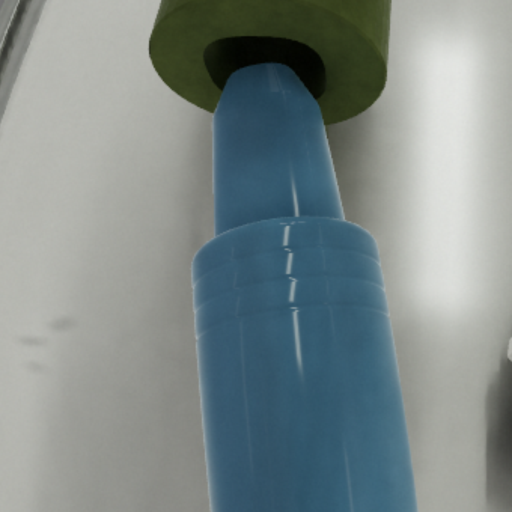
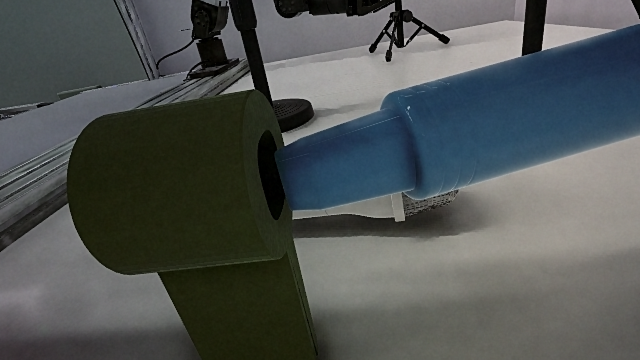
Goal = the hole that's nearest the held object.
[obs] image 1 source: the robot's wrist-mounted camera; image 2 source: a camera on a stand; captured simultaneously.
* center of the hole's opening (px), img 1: [265, 72]
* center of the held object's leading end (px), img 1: [263, 88]
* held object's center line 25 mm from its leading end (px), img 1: [277, 199]
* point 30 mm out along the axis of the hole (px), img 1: [241, 213]
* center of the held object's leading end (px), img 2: [281, 181]
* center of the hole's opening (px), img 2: [272, 174]
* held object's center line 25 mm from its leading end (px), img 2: [365, 157]
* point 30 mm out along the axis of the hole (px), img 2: [379, 159]
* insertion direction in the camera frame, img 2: [-0.98, 0.13, 0.12]
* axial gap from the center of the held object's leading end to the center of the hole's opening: 2.1 mm
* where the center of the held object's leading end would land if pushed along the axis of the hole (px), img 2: [274, 182]
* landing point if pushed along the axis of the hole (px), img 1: [265, 79]
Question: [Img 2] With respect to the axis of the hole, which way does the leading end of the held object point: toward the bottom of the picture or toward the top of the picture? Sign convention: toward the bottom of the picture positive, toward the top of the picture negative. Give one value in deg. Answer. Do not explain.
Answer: 8
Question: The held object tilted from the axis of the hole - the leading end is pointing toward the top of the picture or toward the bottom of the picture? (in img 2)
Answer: down
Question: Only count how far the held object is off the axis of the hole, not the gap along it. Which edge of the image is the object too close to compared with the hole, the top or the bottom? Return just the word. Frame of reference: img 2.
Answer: bottom
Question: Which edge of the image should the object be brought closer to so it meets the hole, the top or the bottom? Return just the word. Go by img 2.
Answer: top
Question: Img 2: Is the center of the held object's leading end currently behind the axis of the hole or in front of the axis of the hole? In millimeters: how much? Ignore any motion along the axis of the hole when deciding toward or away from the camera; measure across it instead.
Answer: behind, 0.5 mm
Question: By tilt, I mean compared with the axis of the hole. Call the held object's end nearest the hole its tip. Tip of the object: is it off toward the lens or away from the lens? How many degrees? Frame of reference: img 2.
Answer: Toward the lens, 12°
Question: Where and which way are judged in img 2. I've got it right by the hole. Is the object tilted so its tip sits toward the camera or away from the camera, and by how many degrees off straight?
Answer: Tip toward the camera, 12°
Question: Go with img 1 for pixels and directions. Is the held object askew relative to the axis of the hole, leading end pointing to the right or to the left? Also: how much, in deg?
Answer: left, 13°
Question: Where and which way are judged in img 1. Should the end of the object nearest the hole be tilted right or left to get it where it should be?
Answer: right
